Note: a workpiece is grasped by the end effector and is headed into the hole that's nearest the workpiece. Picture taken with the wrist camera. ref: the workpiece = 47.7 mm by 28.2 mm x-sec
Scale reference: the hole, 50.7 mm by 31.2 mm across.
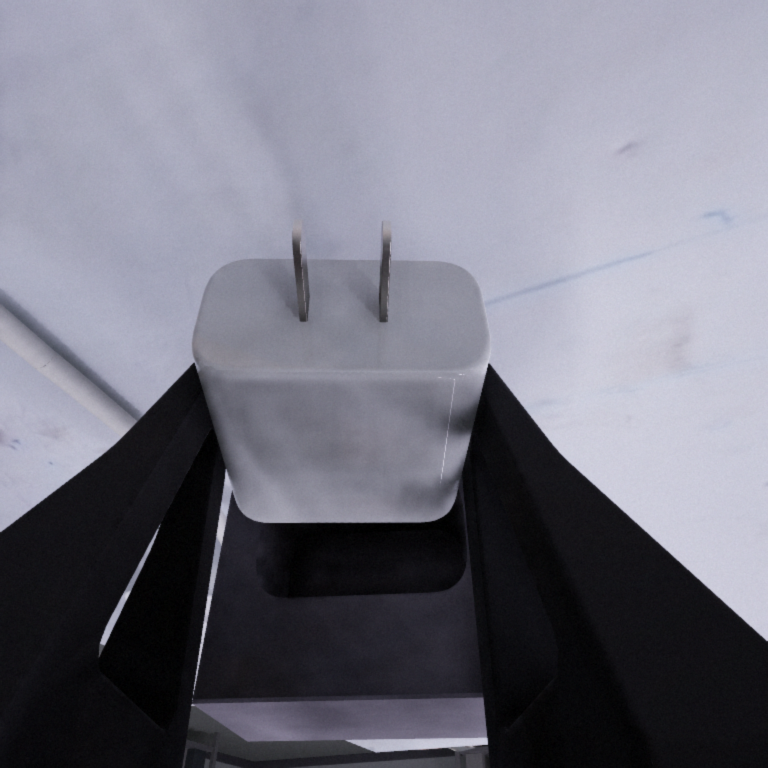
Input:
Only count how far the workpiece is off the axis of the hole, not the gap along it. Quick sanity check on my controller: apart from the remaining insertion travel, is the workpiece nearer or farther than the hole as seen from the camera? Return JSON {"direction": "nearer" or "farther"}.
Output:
{"direction": "farther"}

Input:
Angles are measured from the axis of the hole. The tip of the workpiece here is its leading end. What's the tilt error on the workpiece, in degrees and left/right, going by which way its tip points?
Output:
8° left

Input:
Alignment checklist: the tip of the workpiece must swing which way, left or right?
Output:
right

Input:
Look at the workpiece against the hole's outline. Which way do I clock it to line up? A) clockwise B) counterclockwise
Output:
A

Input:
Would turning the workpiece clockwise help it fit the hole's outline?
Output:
Yes.
